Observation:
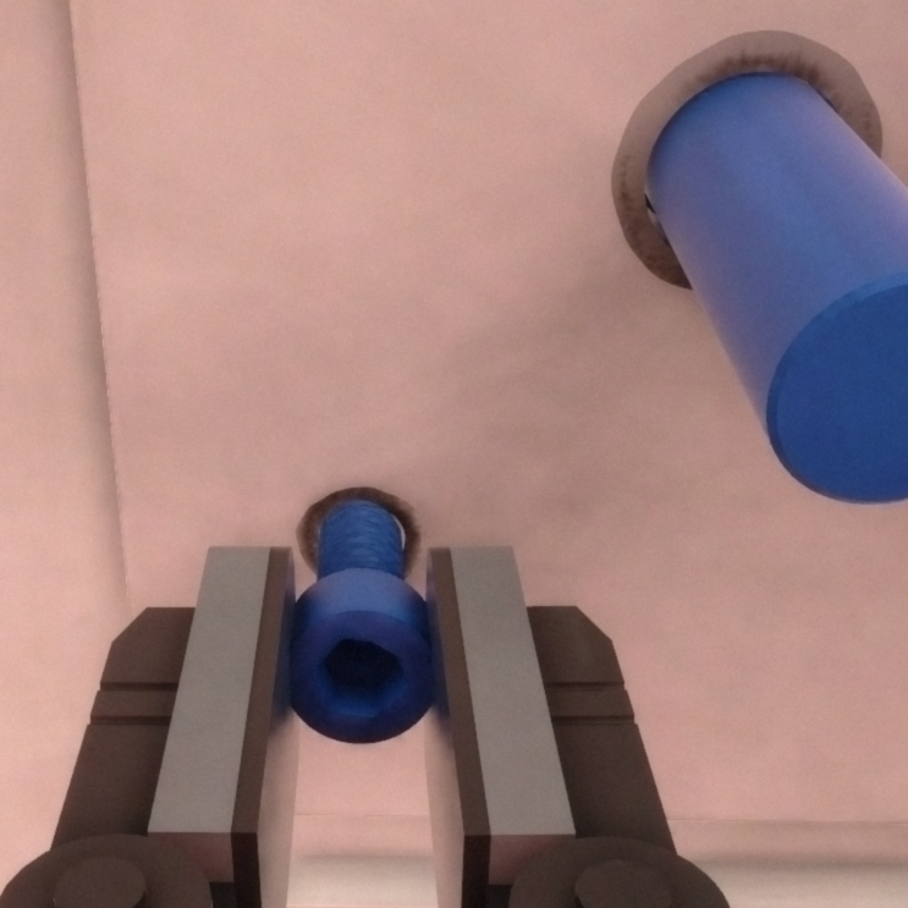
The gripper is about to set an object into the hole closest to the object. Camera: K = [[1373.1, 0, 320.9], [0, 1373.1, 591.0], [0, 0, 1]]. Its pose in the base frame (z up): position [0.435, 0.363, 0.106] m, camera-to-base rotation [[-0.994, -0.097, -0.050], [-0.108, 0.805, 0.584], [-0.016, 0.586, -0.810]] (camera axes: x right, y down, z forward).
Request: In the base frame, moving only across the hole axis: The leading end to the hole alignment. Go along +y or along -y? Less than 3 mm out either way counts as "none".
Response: none

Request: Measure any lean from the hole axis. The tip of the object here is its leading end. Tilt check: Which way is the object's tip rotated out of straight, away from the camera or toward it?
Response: The tip is rotated 10° away from the camera.

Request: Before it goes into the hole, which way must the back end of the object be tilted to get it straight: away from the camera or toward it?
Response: The back end must be tilted 10° away from the camera.

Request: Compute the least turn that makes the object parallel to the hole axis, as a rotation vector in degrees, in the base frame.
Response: [-10, -1, 0]

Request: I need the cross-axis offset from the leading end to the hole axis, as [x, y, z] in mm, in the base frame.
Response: [-0.4, 1.9, 0.0]

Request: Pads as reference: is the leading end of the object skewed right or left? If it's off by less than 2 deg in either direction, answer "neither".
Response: neither

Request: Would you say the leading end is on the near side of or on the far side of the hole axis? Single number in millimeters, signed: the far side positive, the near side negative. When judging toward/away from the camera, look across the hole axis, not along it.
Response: -2

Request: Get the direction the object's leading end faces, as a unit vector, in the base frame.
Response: [-0.03, 0.17, -0.99]
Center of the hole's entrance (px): [361, 540]
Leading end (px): [360, 538]
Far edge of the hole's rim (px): [361, 576]
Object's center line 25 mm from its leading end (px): [360, 661]
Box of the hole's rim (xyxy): [318, 503, 404, 576]
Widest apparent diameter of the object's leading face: 83 px
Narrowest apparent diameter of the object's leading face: 75 px
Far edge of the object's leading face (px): [360, 575]
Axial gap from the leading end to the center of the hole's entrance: 3 mm
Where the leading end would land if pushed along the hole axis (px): [360, 524]
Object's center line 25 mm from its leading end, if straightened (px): [362, 703]
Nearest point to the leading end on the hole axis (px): [361, 554]
